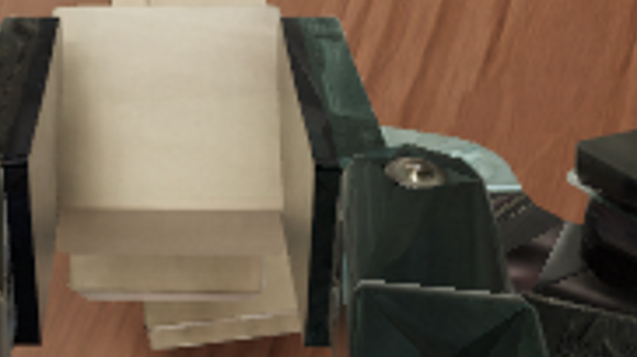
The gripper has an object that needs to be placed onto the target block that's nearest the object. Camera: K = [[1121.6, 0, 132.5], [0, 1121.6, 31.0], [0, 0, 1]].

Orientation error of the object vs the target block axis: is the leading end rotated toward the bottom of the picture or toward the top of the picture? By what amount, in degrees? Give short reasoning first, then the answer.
Leading end at (167, 154)
10 mm back along its center line: (167, 116)
If it were straight, that would be at (168, 140)
The difference has a component of 24.7 px toward the top of the picture
At about 7.84 px/mm, that's 24.7 / 7.84 = 3.2 mm
Its top leans asin(3.2 / 10) = 19° that way, so its leading end points toward the bottom of the picture
Answer: down, 19°

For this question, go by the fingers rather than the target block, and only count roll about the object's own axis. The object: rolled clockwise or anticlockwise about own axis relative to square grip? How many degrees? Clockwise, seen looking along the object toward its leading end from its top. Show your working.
Across its leading end, its midline runs from (56, 155) to (279, 153)
Square in the fingers, that would run from (56, 153) to (279, 154)
So it's rolled about 1° anticlockwise
Answer: anticlockwise, 1°

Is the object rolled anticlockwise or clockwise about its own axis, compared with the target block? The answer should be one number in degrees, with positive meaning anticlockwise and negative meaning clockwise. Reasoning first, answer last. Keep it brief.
Across its leading end, its midline runs from (56, 155) to (279, 153)
Matched to the target block, that would run from (56, 153) to (279, 155)
So it's rolled about 1° anticlockwise
Answer: 1
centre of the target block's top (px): (167, 188)
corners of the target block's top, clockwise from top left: (72, 89), (263, 90), (267, 294), (67, 291)
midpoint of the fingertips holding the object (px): (169, 89)
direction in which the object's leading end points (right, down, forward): [0.02, 0.56, 0.83]

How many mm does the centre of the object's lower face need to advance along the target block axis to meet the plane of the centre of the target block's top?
Unclear when looking along the axis: about 15 to 33 mm. A look from the side would settle it.
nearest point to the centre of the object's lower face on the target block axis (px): (168, 166)
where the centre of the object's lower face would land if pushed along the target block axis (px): (166, 177)
